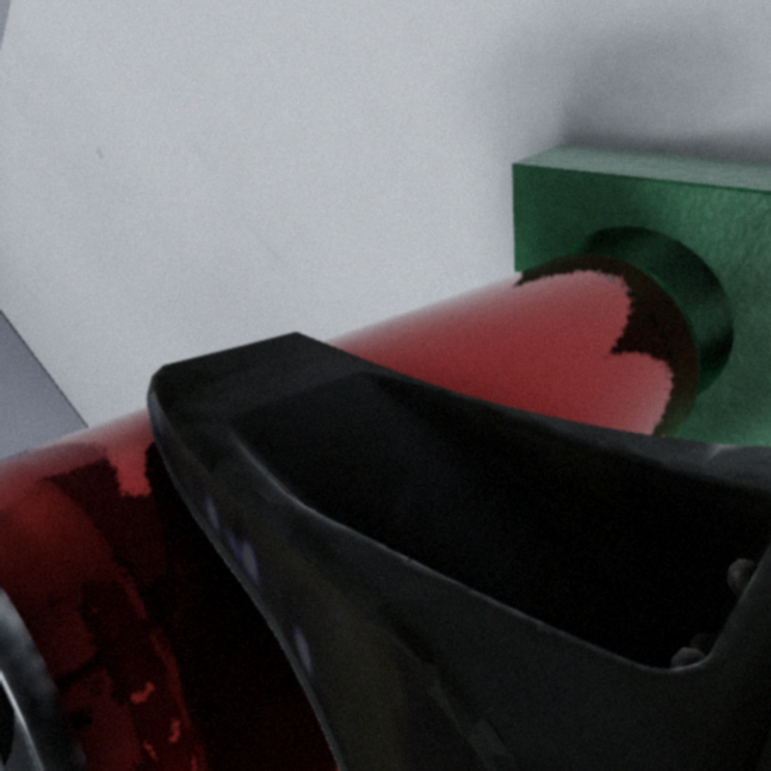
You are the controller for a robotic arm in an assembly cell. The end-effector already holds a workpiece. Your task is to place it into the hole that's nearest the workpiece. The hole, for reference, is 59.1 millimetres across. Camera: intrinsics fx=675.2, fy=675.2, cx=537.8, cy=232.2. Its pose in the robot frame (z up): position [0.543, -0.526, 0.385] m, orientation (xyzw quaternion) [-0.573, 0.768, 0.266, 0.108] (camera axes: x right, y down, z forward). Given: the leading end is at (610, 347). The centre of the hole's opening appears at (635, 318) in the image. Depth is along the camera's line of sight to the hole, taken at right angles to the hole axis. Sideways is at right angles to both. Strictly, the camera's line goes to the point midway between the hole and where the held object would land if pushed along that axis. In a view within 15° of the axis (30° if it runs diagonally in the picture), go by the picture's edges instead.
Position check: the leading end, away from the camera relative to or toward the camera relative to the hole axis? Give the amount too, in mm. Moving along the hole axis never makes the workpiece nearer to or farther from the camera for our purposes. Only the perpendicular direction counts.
0.1 mm away
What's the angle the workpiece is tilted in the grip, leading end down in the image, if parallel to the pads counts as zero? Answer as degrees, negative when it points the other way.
0
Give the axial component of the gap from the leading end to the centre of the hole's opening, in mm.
20.6
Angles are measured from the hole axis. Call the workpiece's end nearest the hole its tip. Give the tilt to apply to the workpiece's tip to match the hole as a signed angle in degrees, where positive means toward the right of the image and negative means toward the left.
-7°
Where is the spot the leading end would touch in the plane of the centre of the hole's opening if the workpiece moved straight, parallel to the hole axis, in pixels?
(635, 319)
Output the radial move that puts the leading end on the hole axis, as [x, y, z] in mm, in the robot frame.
[0.1, -0.1, 0.0]
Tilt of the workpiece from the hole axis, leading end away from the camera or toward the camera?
Away
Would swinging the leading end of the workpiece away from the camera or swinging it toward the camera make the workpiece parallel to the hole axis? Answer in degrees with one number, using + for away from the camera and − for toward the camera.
-4
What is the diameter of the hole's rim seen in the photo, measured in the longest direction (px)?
196
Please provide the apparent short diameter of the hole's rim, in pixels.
164
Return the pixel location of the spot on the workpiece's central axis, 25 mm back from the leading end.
(566, 377)
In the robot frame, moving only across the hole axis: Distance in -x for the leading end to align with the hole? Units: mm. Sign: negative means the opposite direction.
-0.1
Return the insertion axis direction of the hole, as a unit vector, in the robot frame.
[0.00, 0.00, -1.00]
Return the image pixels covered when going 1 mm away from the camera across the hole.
2.8
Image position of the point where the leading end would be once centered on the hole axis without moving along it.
(610, 347)
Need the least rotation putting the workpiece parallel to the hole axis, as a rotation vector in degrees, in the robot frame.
[1, -8, 0]
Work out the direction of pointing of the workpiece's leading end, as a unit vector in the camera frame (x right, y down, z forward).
[0.53, -0.15, 0.84]
